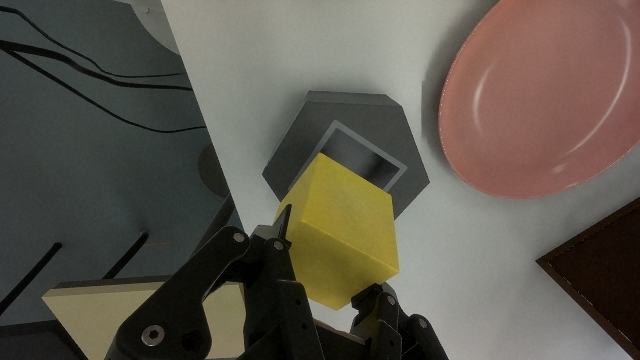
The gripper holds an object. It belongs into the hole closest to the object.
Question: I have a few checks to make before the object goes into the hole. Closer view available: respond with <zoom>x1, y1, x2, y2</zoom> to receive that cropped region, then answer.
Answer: <zoom>200, 70, 470, 340</zoom>
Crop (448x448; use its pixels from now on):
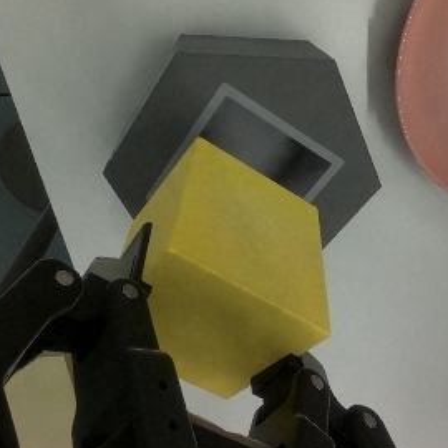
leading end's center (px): [220, 215]
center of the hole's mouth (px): [243, 180]
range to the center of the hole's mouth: 23.0 cm
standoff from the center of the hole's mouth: 0.036 m
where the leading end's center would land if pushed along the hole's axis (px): [217, 179]
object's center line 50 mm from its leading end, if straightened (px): [226, 289]
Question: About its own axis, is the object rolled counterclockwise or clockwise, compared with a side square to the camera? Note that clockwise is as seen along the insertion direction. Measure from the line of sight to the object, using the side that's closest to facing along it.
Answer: clockwise
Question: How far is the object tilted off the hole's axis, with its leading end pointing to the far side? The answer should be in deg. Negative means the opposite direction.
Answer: -10
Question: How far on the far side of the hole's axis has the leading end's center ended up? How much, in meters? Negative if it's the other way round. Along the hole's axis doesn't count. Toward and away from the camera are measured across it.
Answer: -0.003
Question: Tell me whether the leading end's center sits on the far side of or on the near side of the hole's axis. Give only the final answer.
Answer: near side
